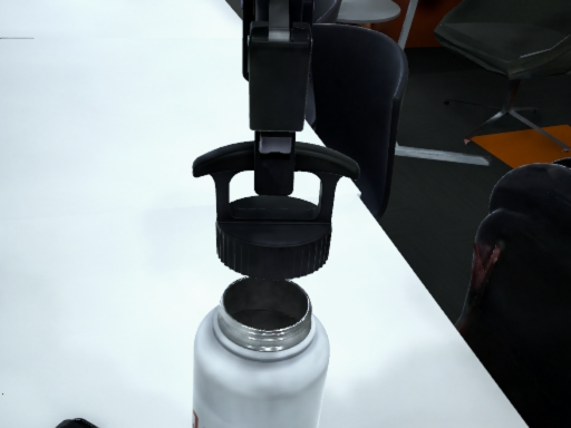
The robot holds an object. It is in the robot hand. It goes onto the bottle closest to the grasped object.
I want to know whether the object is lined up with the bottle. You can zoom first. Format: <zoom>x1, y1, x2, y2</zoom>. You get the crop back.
<zoom>180, 180, 380, 380</zoom>
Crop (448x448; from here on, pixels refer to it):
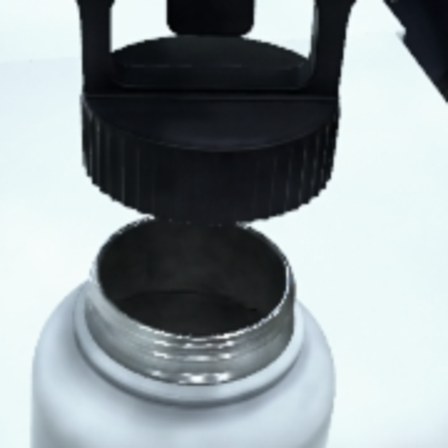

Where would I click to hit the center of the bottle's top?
(193, 271)

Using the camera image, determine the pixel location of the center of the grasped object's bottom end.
(208, 160)

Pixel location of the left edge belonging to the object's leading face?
(83, 153)

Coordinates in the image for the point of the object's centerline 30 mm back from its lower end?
(212, 60)

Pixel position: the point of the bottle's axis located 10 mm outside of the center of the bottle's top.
(196, 243)

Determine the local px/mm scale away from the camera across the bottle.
2.2

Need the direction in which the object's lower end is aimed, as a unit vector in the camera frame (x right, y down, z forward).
[-0.05, 0.90, 0.44]

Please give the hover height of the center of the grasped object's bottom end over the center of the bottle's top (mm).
38 mm

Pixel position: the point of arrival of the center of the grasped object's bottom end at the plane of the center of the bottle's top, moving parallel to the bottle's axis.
(198, 270)

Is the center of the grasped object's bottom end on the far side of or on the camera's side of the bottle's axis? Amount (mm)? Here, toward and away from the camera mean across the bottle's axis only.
far side, 1 mm

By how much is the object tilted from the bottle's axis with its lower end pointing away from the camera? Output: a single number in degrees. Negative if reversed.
-5

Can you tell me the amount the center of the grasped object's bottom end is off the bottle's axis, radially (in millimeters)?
1 mm
